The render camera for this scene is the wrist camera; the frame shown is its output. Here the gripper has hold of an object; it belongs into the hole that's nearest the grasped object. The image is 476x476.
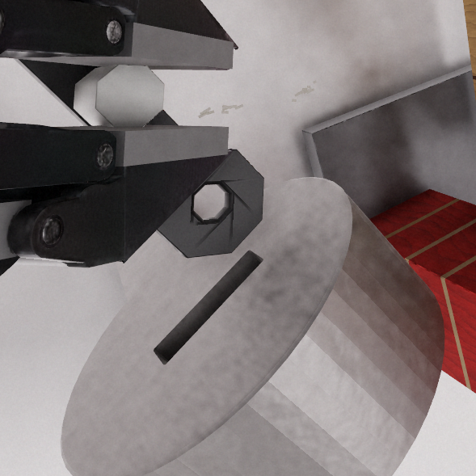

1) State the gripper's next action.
Swing the object's back end 3° closer to the camera, pivoting on its leading end. Roll it 5° clockwise, as seen from its back end. Shift the object 16.8 mm down in the image. Then guide it straight in.
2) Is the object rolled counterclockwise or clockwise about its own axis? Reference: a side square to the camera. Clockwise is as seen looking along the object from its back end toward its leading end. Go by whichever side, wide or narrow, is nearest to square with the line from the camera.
Counterclockwise
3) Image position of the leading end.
[243, 235]
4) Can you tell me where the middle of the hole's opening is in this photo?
[209, 304]
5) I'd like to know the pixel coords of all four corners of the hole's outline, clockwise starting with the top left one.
[249, 249], [264, 259], [164, 365], [152, 350]
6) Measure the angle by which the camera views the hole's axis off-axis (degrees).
63°
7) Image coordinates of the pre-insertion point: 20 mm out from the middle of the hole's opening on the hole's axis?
[153, 253]
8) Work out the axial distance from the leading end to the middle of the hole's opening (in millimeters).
6.0 mm
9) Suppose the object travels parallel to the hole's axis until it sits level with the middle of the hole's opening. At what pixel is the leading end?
[258, 249]
